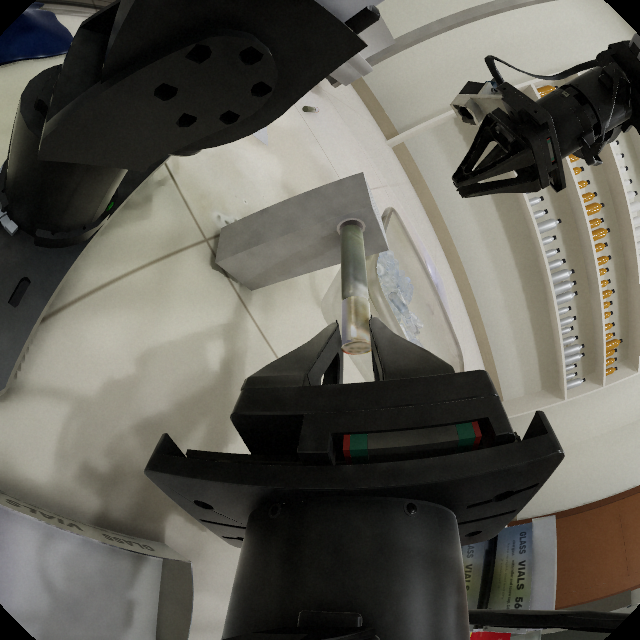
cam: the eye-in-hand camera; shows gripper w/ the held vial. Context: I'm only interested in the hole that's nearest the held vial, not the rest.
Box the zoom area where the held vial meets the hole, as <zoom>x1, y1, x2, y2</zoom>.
<zoom>280, 200, 400, 320</zoom>
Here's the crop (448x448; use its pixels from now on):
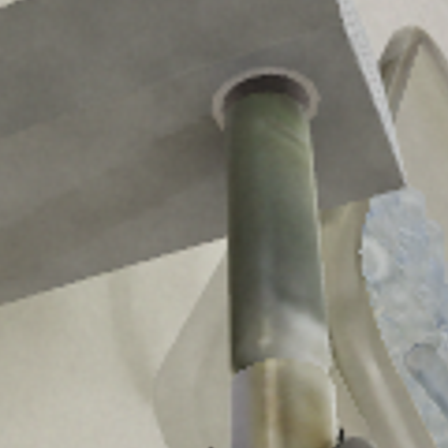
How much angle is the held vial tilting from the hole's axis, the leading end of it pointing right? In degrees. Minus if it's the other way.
4
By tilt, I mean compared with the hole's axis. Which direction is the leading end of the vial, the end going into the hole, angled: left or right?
right
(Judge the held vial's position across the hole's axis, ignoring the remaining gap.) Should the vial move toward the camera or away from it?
toward
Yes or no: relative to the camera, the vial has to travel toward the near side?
Yes
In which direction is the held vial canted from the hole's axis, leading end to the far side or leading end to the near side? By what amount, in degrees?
far side, 6°
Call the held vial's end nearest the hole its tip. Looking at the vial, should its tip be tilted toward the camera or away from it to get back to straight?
toward
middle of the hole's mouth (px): [265, 104]
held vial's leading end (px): [266, 119]
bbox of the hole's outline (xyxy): [221, 74, 309, 133]
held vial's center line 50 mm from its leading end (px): [279, 354]
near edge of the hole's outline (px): [260, 74]
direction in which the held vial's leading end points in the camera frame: [0.03, -0.86, 0.51]
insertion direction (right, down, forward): [-0.06, -0.90, 0.43]
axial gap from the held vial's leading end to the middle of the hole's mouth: 1.3 mm
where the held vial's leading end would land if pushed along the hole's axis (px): [265, 114]
